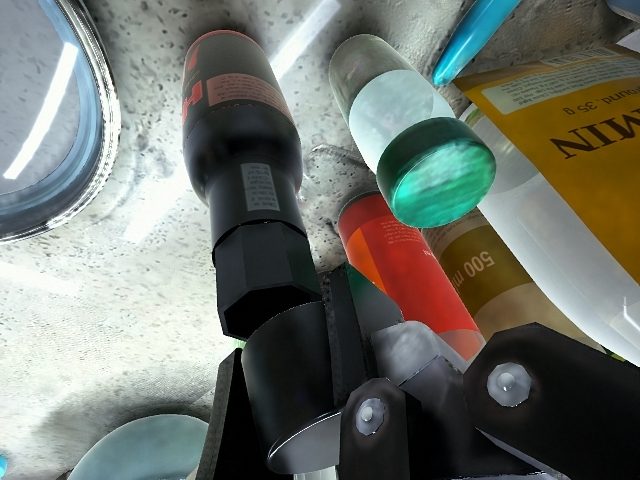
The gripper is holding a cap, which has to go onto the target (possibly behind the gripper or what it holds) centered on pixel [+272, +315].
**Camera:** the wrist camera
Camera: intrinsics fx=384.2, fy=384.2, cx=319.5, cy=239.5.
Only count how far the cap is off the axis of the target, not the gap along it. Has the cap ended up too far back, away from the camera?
Yes
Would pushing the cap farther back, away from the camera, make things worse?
Yes
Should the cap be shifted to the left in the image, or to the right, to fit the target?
It should be shifted to the left.
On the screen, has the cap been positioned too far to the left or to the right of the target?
It has been positioned too far to the right.
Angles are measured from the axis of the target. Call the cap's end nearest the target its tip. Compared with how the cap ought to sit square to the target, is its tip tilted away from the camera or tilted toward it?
Away from the camera
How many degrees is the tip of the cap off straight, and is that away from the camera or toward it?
2°, away from the camera
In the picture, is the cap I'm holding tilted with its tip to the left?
Yes
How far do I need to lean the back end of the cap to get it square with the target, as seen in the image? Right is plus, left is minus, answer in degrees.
-5°
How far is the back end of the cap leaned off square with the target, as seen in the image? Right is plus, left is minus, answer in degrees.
5°
